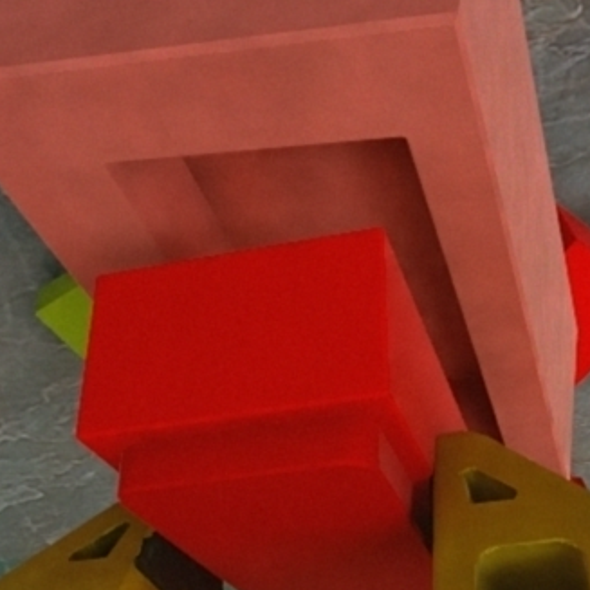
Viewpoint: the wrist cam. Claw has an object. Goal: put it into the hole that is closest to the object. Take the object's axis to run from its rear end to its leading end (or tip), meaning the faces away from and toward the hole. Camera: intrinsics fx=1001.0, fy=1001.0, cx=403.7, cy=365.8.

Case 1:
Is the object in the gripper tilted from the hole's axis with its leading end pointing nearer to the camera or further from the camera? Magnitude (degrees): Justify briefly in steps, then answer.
If it were straight, the object would be seen about 59° from end-on
It's seen about 62° from end-on
Its rear end leans 62 - 59 = 3° further from the camera, so its leading end points nearer to the camera
Final answer: nearer, 3°
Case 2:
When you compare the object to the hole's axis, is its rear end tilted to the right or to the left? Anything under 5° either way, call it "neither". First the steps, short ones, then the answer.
Leading end at (325,389)
20 mm back along its center line: (325,535)
If it were straight, that would be at (295,529)
The difference has a component of 30.1 px to the right
At about 8.34 px/mm, that's 30.1 / 8.34 = 3.6 mm
Its rear end leans asin(3.6 / 20) = 10° that way, so its leading end points to the left
Final answer: right
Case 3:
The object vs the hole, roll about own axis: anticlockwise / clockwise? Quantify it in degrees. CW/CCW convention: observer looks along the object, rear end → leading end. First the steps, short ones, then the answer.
Across its leading end, its midline runs from (211,405) to (443,371)
Matched to the hole, that would run from (212,406) to (443,370)
So it's rolled about 1° clockwise
Final answer: clockwise, 1°
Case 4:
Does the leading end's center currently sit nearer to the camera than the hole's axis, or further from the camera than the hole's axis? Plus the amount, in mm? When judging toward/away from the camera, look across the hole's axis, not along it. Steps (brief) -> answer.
Leading end at (325,389), hole at (337,330)
Gap along the axis ≈ 12.0 mm
Pushed straight in, it lands at (340,315)
Its miss has a component of 15.3 px nearer to the camera
Scale that way ≈ 4.1 px/mm
Offset = 15.3 / 4.1 = 3.7 mm
Final answer: nearer, 3.7 mm
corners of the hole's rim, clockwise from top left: (102,162), (406,135), (507,451), (294,451)
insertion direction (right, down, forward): [0.13, -0.83, 0.54]
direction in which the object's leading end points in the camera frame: [-0.04, -0.87, 0.49]
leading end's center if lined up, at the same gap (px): (322,403)
